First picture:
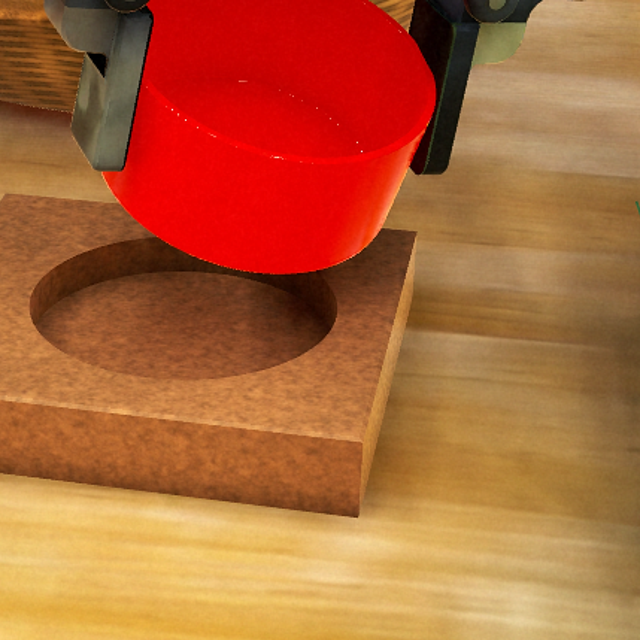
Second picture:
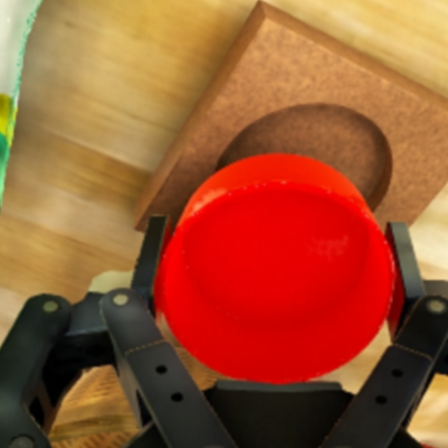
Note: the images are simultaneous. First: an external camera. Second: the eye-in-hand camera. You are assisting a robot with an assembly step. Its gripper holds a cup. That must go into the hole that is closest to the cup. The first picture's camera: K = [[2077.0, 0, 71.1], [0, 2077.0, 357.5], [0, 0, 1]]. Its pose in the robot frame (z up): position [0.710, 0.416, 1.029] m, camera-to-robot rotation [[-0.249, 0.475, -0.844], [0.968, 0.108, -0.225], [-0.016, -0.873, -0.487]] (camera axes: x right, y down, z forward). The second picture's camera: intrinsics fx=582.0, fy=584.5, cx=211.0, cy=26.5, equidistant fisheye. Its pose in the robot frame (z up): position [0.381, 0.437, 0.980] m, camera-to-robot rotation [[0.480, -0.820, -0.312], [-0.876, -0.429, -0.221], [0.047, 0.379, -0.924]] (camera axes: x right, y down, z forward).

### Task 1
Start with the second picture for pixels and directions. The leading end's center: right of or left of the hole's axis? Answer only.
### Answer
left
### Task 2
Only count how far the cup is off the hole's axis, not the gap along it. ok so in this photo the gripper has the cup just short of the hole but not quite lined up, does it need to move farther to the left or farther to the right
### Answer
farther to the right
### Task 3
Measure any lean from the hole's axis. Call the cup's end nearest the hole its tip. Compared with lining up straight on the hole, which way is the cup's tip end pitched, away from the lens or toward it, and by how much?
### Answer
Away from the lens, 20°
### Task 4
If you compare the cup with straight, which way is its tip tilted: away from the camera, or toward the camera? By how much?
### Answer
Away from the camera, 20 degrees
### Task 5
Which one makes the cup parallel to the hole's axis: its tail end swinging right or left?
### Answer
right
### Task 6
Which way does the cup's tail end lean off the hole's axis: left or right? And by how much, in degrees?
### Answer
3 deg left
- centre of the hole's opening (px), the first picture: [182, 303]
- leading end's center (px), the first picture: [241, 174]
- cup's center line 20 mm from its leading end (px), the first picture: [262, 108]
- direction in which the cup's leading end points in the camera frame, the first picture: [-0.19, 0.69, 0.70]
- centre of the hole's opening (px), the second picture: [304, 183]
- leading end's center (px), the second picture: [275, 245]
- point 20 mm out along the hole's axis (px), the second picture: [314, 215]
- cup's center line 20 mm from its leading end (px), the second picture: [276, 271]
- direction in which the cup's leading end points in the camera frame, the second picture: [0.09, -0.07, 0.99]
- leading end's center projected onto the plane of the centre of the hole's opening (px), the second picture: [265, 194]
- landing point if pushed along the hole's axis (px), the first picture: [238, 286]
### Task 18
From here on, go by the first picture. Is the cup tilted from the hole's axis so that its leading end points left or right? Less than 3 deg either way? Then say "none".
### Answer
left
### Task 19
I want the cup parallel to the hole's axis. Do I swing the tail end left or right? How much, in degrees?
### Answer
13 deg left
